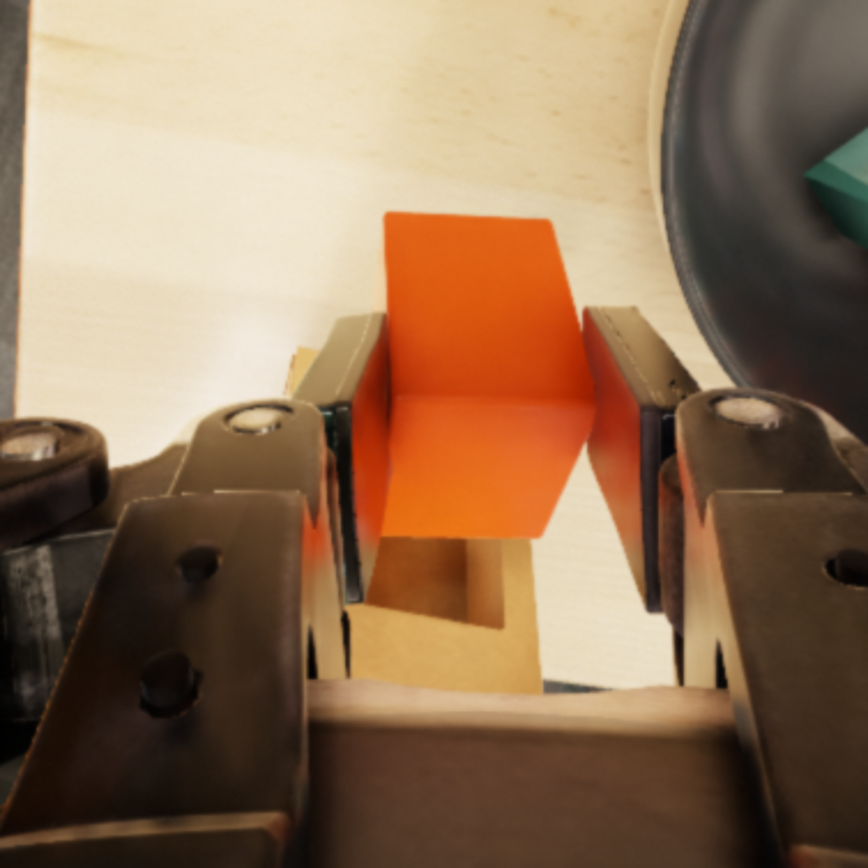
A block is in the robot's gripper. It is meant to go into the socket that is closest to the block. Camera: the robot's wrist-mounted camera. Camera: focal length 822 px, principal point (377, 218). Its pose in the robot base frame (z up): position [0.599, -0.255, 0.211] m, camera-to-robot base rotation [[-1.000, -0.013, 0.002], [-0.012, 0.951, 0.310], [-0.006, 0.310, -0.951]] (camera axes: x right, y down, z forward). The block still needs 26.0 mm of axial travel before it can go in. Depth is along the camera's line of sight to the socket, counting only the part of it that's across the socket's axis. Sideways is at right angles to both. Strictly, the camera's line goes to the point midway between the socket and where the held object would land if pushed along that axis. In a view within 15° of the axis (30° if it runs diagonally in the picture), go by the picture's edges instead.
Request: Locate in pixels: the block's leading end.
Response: (447, 438)
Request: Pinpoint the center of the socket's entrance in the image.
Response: (428, 516)
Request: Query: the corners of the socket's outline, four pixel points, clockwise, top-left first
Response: (363, 419), (496, 447), (505, 631), (344, 600)
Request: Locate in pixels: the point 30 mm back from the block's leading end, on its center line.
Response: (475, 324)
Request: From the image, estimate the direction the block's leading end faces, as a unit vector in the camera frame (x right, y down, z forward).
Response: [-0.08, 0.74, 0.67]
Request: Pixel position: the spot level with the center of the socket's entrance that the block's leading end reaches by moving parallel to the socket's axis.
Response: (407, 516)
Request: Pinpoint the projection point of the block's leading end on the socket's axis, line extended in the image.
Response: (469, 439)
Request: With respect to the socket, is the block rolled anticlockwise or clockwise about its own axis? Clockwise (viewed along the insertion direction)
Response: Anticlockwise
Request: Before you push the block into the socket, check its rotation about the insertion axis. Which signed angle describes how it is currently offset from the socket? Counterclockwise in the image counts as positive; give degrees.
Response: +6°
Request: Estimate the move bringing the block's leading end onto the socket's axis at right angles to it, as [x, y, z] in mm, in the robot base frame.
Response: [-4.0, 0.7, -0.8]
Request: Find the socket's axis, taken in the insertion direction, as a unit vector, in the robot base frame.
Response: [0.23, 0.90, -0.36]
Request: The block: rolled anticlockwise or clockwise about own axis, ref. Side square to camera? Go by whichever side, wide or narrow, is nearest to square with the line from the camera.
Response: Anticlockwise
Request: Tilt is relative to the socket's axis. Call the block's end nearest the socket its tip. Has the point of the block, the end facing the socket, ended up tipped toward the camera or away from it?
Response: Away from it
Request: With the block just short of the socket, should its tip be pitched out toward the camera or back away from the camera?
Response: Out toward the camera
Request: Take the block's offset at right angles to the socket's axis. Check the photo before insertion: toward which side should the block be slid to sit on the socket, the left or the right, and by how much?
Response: The right, 3.5 mm
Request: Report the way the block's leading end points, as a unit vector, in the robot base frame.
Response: [0.08, 0.91, -0.41]
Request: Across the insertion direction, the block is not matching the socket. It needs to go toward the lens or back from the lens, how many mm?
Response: Back from the lens, 2.3 mm.
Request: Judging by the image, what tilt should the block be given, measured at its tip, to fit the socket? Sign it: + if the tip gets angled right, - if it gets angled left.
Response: -7°
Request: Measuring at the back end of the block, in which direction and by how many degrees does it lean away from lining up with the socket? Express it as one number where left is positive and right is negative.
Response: +7°
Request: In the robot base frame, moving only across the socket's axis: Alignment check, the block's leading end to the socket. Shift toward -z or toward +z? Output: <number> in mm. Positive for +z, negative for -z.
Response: -0.8
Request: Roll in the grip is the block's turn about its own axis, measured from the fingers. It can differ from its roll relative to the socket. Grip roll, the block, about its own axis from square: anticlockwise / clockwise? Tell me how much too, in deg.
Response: Anticlockwise, 5°
